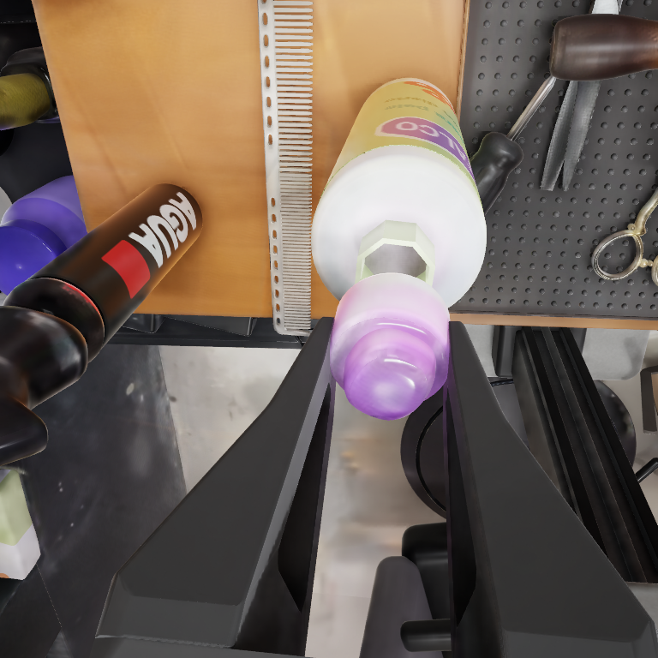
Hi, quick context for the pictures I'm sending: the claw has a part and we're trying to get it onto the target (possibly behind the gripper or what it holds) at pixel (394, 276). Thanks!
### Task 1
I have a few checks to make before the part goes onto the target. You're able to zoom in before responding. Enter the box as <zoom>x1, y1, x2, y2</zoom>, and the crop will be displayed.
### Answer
<zoom>240, 160, 530, 450</zoom>
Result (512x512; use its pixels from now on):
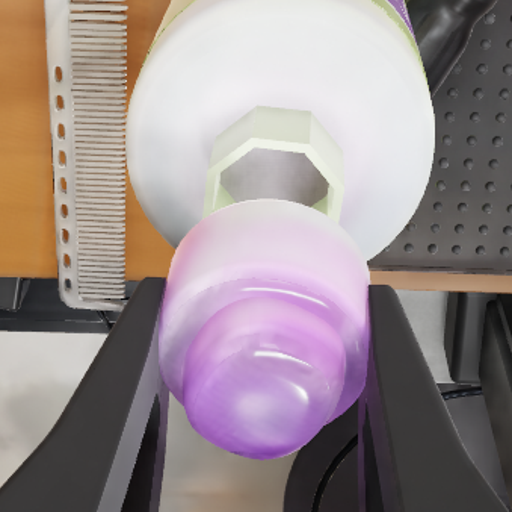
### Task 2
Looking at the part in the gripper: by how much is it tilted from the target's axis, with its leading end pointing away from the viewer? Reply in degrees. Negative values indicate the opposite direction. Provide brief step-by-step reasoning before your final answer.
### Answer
If it were straight, the part would be seen about 29° from end-on
It's seen about 35° from end-on
Its tail end leans 35 - 29 = 6° away from the viewer, so its leading end points toward the viewer
Final answer: -6
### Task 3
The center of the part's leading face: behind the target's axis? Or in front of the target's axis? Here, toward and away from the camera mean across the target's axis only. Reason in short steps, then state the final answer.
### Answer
Leading end at (268, 281), target at (272, 205)
Gap along the axis ≈ 19.6 mm
Pushed straight on, it lands at (273, 220)
Its miss has a component of 15.3 px away from the viewer
Scale that way ≈ 5.94 px/mm
Offset = 15.3 / 5.94 = 2.6 mm
Final answer: Behind
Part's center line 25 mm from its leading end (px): (258, 401)
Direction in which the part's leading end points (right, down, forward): [0.14, -0.58, 0.80]
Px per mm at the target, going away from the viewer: 6.0
